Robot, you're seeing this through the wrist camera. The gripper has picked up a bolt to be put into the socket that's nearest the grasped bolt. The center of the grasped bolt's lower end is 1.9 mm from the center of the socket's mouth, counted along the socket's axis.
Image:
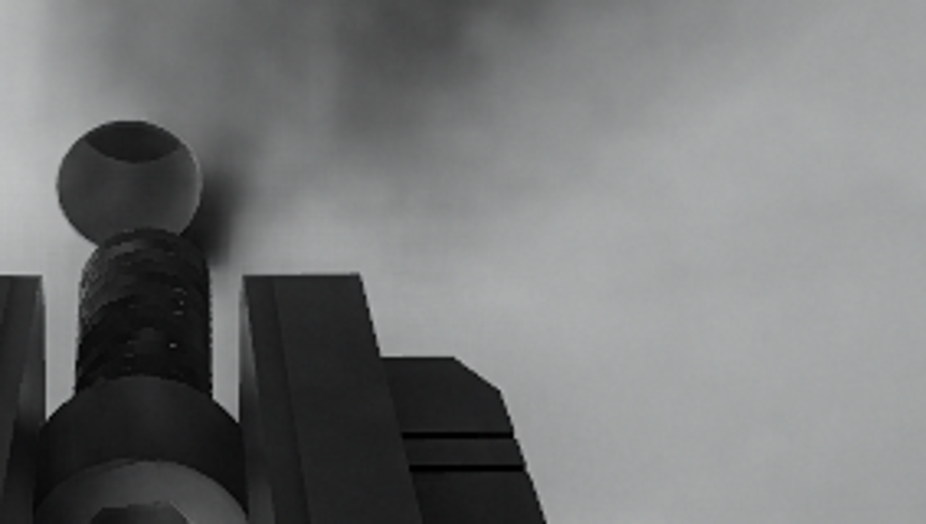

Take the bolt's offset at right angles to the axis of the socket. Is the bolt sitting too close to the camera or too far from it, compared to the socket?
Too far
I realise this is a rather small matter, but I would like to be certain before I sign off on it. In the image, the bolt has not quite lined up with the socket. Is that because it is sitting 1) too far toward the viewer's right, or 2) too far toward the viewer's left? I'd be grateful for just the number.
1
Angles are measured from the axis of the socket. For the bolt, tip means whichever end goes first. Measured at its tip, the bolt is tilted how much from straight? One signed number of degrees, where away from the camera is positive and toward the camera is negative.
-4°
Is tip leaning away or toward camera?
toward
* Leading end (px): (145, 280)
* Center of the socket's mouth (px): (129, 187)
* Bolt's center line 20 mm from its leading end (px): (141, 466)
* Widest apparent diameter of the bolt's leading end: 130 px
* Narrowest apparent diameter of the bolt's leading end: 111 px
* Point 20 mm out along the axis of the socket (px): (117, 338)
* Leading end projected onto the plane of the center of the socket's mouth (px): (146, 266)
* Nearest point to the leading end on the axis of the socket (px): (128, 200)
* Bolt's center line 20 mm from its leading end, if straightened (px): (136, 442)
